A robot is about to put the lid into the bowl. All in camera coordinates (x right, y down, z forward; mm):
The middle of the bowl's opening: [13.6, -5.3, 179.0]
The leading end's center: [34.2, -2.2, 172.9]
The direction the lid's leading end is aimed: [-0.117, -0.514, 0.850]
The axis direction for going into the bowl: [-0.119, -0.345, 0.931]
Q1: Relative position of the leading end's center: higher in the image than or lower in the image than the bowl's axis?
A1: lower
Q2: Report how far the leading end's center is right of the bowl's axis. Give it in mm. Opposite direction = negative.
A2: 19.6
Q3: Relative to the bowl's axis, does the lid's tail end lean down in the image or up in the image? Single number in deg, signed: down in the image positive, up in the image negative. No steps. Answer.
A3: 11
